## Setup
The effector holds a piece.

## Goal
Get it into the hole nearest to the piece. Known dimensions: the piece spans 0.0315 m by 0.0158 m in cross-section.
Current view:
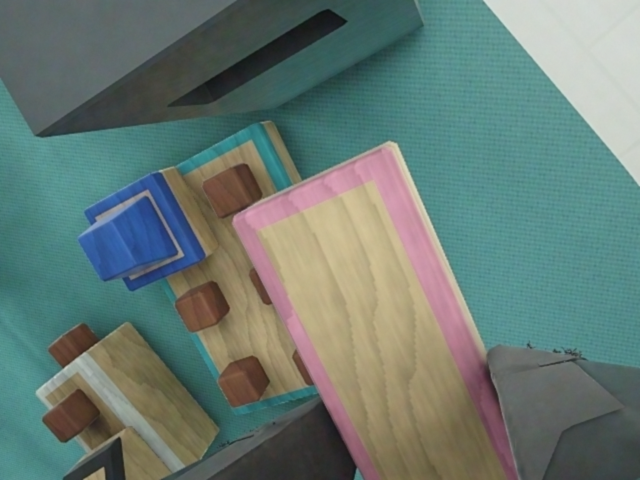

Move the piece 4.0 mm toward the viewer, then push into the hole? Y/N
No. That move goes the wrong way. Move the piece 4.0 mm away from the viewer. Then slide it straight in.
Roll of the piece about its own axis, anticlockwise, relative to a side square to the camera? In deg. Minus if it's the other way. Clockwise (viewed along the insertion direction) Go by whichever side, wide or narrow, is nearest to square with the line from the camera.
17
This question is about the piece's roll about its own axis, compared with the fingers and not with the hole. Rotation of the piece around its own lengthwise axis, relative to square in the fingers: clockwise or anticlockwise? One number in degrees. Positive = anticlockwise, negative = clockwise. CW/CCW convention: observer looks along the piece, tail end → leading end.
-1
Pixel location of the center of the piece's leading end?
(313, 177)
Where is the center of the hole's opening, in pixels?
(258, 63)
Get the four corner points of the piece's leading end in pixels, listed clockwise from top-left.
(227, 219), (258, 200), (395, 137), (386, 146)
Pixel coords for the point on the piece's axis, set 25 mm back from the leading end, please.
(368, 294)
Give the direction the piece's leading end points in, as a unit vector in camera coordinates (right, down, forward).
[-0.43, -0.89, -0.17]
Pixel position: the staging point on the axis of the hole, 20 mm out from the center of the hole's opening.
(306, 161)
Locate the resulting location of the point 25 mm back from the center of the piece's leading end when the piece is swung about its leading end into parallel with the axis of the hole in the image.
(369, 293)
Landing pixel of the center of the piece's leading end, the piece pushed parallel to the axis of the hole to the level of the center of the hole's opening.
(255, 59)
